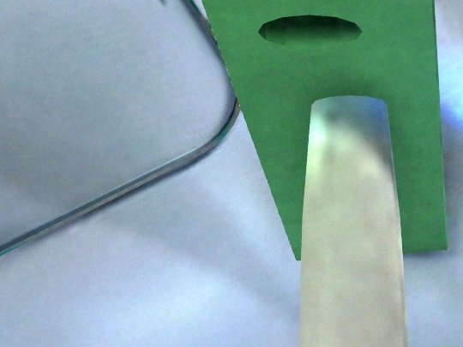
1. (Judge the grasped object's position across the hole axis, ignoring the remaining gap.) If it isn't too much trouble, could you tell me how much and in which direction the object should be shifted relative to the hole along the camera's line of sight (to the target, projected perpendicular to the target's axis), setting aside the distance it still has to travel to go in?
4.6 mm toward the camera
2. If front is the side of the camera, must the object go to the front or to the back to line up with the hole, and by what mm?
To the front, 4.6 mm.
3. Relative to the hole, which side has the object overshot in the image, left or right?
Right
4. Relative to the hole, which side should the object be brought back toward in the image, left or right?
Left
